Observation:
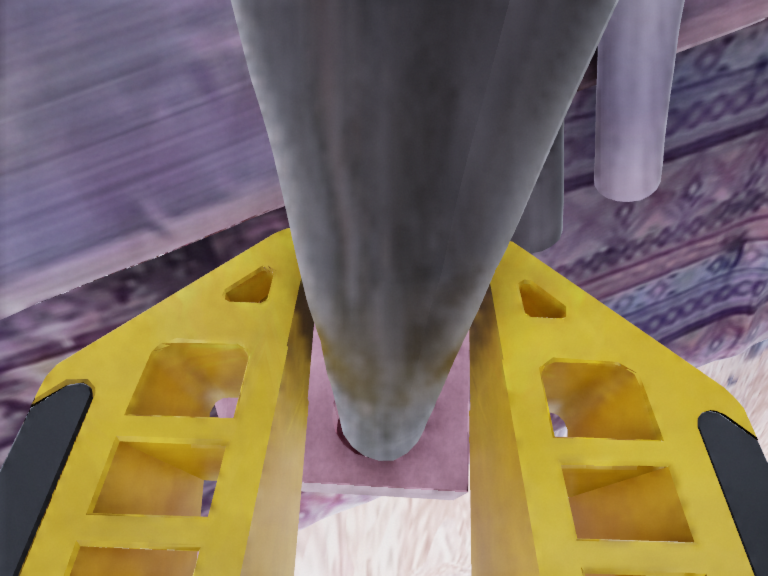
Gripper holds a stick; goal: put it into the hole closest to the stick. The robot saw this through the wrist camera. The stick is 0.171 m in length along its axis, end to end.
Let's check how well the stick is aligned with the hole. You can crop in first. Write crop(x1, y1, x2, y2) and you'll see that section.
crop(280, 340, 470, 530)
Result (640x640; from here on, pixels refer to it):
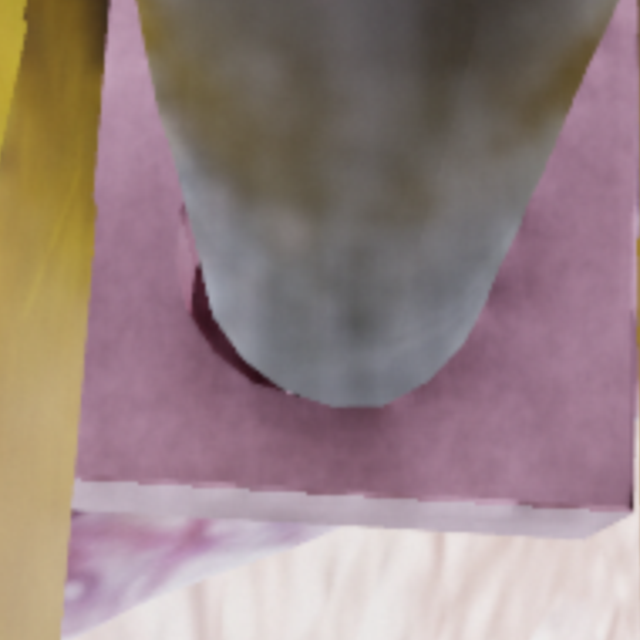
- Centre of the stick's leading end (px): [346, 261]
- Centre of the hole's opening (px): [318, 251]
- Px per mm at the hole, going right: 12.1
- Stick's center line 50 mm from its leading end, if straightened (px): [365, 105]
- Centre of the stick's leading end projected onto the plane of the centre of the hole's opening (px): [343, 290]
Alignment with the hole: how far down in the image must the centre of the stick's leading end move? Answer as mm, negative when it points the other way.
-3.2
